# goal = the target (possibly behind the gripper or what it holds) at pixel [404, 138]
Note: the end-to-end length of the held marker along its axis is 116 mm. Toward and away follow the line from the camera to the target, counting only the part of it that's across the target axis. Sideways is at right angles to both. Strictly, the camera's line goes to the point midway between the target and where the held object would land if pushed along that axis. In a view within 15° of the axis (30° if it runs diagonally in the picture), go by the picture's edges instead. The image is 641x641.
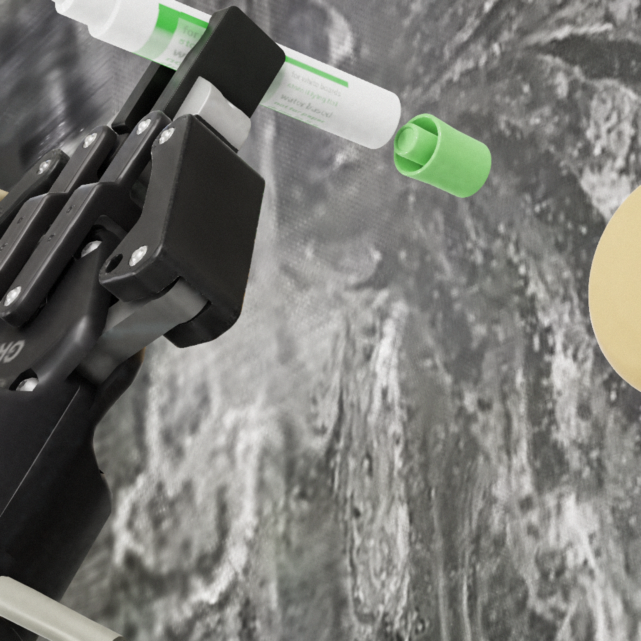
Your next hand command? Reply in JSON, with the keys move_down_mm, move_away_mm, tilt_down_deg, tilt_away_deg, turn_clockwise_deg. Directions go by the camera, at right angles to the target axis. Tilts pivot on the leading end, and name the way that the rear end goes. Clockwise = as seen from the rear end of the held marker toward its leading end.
{"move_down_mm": 1.9, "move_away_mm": -6.7, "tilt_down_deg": -2, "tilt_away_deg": -6, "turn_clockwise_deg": 0}
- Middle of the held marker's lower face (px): (383, 121)
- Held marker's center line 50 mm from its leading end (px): (238, 61)
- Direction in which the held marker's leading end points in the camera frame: [0.80, 0.27, 0.54]
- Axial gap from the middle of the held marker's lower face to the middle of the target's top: 4.3 mm
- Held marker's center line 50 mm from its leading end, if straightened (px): (250, 59)
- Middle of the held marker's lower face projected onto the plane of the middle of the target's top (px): (394, 126)
